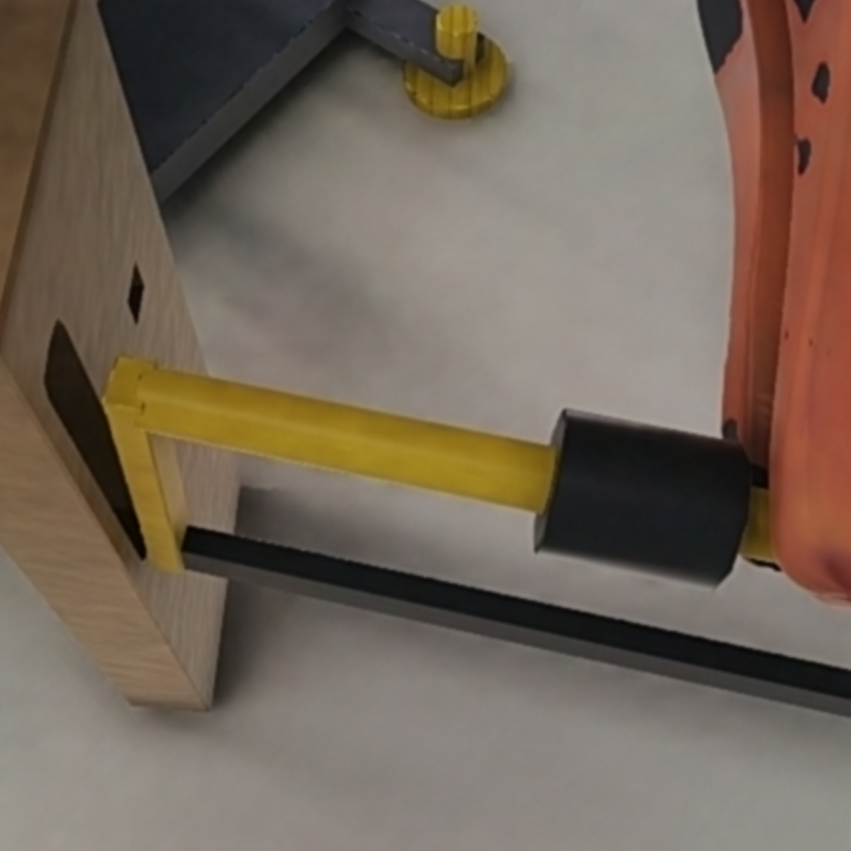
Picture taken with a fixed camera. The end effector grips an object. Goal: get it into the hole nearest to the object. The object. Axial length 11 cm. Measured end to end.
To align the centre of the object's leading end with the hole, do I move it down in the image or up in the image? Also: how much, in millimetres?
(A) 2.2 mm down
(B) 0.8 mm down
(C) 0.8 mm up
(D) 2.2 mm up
D

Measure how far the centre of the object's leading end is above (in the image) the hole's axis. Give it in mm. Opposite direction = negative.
-2.2

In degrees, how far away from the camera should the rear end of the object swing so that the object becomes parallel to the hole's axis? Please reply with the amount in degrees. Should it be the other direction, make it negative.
-2

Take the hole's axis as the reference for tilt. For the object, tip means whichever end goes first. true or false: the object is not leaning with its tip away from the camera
true

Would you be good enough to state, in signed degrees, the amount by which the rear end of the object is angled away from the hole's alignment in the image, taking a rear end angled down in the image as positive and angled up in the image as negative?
+8°

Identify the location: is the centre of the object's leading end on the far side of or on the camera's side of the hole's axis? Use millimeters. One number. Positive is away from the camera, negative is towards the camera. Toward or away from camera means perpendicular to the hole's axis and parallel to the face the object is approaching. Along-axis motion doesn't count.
-0.2

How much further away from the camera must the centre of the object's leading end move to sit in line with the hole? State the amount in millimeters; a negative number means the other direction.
0.2

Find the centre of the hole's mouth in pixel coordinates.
(106,458)

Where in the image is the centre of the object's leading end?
(137,478)

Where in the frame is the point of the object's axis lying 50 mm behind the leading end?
(545,566)

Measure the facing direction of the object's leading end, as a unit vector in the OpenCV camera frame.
[-0.97, -0.20, 0.13]

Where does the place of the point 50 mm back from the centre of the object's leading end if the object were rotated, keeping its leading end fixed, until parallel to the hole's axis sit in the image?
(554,505)
